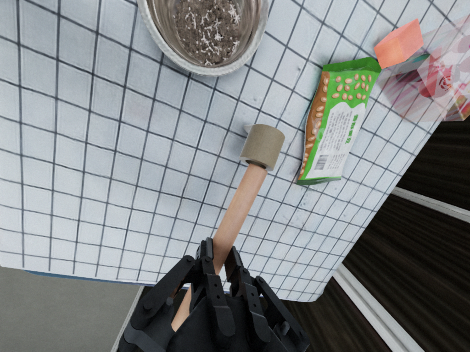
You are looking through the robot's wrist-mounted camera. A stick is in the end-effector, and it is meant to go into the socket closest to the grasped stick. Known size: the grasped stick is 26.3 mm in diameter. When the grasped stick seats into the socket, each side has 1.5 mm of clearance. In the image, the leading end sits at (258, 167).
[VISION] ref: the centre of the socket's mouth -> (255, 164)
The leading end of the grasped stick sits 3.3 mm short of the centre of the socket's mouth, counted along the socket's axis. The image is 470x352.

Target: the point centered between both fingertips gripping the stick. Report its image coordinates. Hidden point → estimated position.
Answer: (218, 250)
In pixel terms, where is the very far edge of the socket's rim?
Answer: (255, 166)
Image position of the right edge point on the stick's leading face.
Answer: (268, 171)
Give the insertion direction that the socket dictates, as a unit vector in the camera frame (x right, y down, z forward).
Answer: [0.36, -0.93, 0.09]
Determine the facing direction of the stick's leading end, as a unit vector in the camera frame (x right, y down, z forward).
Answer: [0.44, -0.90, 0.01]
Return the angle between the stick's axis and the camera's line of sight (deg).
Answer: 82
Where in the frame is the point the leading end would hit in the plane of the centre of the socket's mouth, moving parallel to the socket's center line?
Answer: (259, 165)
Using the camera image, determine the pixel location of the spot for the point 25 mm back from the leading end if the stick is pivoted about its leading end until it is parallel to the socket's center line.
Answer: (251, 185)
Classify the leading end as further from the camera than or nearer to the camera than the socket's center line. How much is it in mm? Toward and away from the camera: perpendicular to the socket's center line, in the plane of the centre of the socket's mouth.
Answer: Unclear from this view: somewhere between 22 mm nearer and 4 mm further. A closer look or another angle would help.
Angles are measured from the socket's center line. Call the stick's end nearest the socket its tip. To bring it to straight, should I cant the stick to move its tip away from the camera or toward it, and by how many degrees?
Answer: Tip away from the camera, 4°
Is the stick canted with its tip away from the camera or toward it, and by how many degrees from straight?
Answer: Tip toward the camera, 4°
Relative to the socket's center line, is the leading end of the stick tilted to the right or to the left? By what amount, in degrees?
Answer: 5° right
